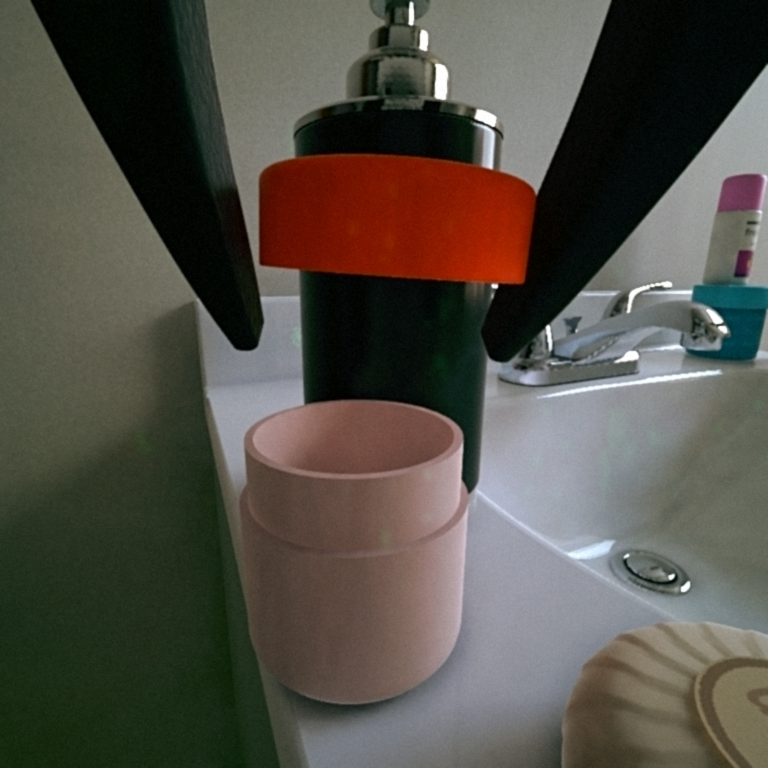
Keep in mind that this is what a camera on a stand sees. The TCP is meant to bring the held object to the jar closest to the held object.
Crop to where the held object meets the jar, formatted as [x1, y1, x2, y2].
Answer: [150, 90, 610, 550]
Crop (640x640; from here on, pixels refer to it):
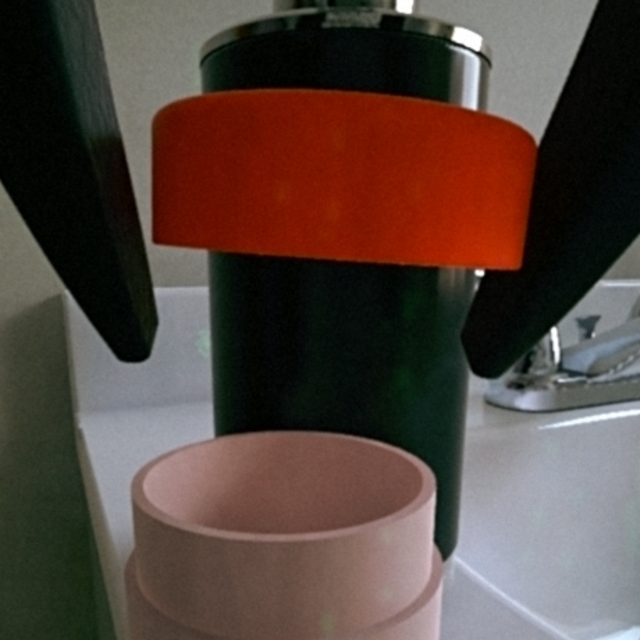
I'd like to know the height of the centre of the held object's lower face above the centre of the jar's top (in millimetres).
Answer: 35.9 mm
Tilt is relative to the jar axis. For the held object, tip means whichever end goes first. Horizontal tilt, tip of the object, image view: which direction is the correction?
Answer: Right
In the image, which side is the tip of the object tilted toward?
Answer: Left
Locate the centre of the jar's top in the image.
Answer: [285, 473]
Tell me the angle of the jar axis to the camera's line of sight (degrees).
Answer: 70°
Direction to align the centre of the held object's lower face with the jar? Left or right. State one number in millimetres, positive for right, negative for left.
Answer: -8.1
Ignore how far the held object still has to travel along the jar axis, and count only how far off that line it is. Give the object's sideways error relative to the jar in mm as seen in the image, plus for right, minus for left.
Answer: +8.1 mm
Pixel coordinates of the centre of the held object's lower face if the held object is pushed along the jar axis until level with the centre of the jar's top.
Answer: [333, 474]
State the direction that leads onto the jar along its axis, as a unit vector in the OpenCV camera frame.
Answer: [-0.01, 0.97, 0.25]
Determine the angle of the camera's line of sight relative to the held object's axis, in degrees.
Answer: 89°
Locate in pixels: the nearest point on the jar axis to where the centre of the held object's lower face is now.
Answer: [283, 255]
